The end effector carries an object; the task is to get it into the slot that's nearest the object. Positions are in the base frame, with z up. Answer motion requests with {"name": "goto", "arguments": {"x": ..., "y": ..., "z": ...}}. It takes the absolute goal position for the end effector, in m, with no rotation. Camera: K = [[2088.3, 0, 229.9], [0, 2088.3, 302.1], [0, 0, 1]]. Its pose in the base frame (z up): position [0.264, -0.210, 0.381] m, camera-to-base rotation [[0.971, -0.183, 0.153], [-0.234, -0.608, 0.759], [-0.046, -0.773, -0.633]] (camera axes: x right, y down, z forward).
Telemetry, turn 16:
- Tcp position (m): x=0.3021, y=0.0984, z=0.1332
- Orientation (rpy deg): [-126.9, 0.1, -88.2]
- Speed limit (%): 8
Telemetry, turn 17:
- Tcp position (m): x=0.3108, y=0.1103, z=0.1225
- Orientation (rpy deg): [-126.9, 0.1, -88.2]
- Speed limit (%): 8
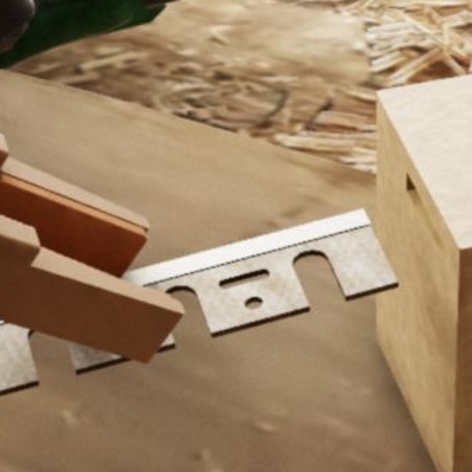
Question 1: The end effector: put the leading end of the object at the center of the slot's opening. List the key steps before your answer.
Now at x=0.3108, y=0.1103, z=0.1225
Move by x=0.0100, y=0.0017, z=0.0042
x: 0.3108 + 0.0100 = 0.3208
y: 0.1103 + 0.0017 = 0.1120
z: 0.1225 + 0.0042 = 0.1267
Final answer: {"name": "goto", "arguments": {"x": 0.3208, "y": 0.1120, "z": 0.1267}}
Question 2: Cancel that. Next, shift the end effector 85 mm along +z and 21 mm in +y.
{"name": "goto", "arguments": {"x": 0.3108, "y": 0.1313, "z": 0.2075}}
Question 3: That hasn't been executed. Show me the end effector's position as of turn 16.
x=0.3021, y=0.0984, z=0.1332
